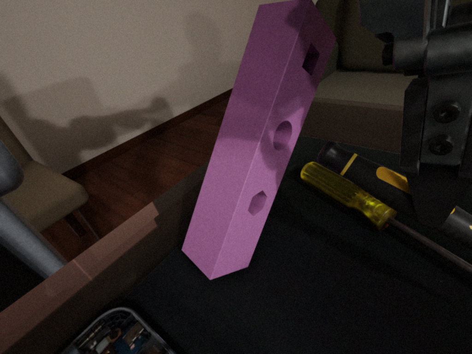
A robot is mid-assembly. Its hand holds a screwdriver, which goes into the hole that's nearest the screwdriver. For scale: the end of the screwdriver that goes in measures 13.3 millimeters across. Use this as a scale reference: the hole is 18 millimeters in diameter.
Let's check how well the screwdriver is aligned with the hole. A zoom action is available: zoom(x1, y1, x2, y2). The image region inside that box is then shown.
zoom(242, 30, 472, 260)
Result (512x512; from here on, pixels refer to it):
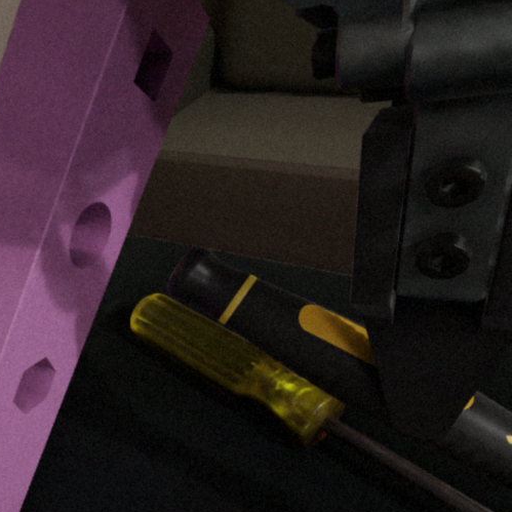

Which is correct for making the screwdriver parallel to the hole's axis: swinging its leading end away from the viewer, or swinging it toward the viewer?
Away

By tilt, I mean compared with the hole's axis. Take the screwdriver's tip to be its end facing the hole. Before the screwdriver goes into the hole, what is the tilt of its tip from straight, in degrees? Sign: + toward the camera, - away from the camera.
+16°

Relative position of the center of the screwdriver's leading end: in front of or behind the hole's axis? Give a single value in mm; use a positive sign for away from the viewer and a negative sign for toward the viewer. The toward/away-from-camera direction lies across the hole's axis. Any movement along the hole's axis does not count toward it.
-4

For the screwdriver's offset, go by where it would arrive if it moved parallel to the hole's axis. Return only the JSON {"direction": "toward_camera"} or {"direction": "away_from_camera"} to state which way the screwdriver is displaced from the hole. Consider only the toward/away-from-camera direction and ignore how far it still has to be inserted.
{"direction": "toward_camera"}

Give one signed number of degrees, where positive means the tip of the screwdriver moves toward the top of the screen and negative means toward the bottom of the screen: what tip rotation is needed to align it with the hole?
-12

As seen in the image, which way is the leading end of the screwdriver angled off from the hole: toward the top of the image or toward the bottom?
top
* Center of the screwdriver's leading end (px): (178, 266)
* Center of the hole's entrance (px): (91, 236)
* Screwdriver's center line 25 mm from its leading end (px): (285, 326)
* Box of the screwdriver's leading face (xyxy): [163, 243, 194, 289]
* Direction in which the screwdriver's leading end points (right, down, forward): [-0.77, -0.54, 0.35]
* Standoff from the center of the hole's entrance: 27 mm
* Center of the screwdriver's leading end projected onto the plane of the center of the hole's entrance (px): (82, 236)
